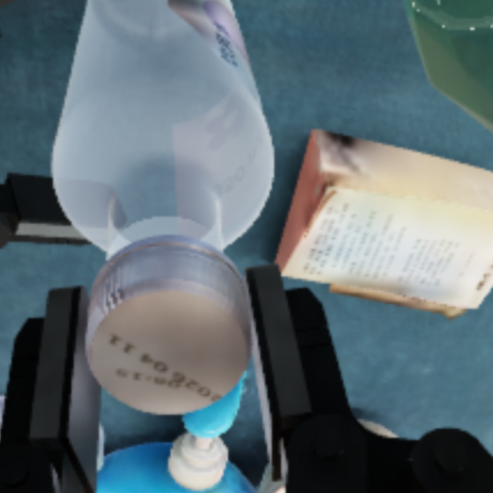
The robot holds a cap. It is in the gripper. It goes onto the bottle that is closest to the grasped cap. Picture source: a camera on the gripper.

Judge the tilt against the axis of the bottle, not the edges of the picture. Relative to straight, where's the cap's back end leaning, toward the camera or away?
It's leaning toward the camera.
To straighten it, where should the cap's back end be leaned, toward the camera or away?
It should be leaned away from the camera.
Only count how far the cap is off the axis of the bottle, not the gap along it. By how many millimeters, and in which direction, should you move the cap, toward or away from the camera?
4.9 mm toward the camera
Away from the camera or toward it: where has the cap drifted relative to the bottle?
Away from it
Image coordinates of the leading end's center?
(169, 304)
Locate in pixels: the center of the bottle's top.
(165, 262)
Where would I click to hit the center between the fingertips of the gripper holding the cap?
(170, 328)
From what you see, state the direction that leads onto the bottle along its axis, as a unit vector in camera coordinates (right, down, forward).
[-0.02, -0.59, 0.81]
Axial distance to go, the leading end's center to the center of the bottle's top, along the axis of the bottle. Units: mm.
7.7 mm
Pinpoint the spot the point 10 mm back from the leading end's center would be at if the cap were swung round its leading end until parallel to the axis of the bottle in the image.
(170, 339)
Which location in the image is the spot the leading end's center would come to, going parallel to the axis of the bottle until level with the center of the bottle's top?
(168, 279)
